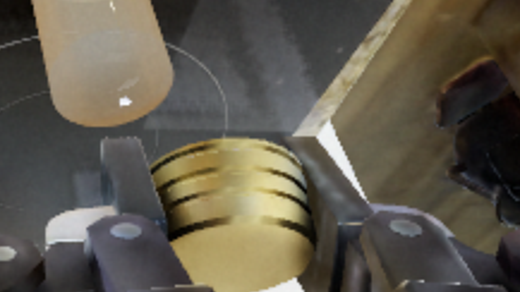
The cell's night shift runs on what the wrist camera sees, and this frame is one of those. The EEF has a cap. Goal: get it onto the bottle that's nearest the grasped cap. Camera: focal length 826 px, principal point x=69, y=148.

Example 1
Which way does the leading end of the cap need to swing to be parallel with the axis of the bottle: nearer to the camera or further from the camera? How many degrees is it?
Further, 1°
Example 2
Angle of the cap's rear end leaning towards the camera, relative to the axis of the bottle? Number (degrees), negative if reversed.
-1
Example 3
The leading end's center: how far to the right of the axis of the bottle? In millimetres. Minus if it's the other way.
+14
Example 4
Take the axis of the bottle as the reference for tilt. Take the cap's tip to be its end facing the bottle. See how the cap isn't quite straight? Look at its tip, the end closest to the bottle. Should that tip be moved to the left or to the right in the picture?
Left
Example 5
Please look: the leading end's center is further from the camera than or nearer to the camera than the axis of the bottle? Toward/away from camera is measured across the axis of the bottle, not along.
Further
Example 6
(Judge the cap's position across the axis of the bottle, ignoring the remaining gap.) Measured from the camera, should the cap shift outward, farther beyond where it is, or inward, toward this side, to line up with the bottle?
Inward
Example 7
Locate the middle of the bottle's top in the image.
x=112, y=86
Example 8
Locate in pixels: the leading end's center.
x=218, y=184
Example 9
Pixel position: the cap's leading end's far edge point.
x=227, y=222
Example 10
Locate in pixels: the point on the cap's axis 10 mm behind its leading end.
x=225, y=230
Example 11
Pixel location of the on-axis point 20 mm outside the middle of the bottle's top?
x=133, y=165
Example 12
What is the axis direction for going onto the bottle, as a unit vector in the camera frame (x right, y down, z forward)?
[-0.16, -0.78, 0.61]
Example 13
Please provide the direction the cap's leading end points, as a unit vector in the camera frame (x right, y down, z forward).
[-0.03, -0.82, 0.57]
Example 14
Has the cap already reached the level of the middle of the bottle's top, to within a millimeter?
No
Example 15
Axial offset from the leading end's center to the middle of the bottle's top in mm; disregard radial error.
23 mm
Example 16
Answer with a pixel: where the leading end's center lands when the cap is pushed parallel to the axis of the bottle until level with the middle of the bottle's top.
x=187, y=93
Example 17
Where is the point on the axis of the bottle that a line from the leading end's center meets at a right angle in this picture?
x=137, y=180
